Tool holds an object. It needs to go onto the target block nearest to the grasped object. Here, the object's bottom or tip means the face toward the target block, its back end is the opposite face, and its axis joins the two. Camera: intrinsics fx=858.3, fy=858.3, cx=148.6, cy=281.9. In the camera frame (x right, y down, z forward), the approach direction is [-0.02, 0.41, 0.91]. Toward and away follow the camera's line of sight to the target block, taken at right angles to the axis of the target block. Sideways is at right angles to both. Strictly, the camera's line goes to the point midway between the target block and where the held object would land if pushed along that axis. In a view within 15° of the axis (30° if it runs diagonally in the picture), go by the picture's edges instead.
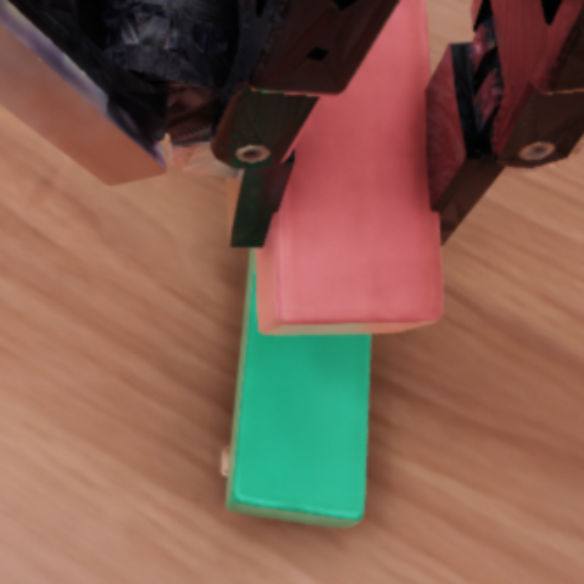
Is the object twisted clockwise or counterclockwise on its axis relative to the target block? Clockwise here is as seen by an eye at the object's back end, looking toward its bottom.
counterclockwise

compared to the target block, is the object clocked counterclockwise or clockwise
counterclockwise

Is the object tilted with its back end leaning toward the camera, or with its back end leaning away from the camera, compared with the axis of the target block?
toward

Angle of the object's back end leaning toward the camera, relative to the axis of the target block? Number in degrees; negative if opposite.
16

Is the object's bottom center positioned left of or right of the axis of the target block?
left

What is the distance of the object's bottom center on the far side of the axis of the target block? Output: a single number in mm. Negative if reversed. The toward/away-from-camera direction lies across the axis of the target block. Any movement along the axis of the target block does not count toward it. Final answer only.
13

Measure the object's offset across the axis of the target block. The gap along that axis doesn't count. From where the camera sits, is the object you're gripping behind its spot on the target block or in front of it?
Behind
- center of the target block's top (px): (311, 314)
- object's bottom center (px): (322, 190)
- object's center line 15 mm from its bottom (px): (336, 171)
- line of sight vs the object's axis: 17 degrees

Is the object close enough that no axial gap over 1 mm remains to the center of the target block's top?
no
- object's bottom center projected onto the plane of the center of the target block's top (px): (296, 254)
